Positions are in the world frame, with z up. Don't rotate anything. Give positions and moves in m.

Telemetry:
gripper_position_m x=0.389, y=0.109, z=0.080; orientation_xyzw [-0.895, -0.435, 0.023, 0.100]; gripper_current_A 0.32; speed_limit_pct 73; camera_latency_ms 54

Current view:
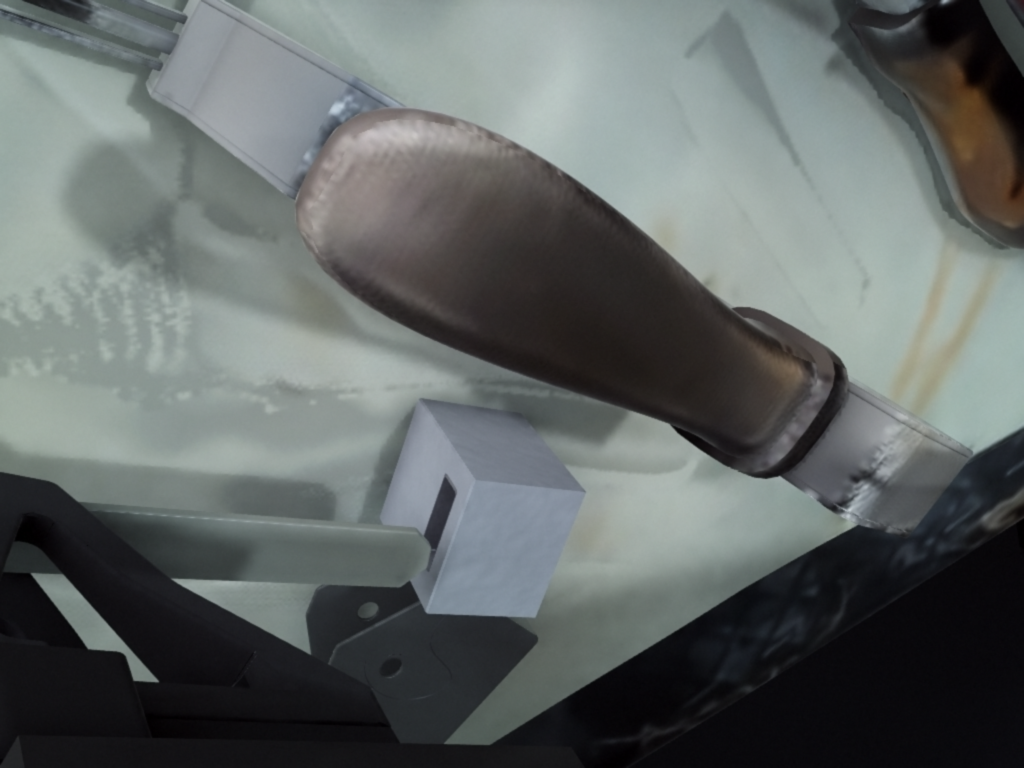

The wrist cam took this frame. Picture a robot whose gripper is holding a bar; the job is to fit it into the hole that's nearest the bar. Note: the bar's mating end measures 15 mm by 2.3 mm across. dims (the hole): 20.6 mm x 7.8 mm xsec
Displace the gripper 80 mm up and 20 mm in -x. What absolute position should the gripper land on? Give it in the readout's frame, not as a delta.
x=0.369, y=0.109, z=0.160
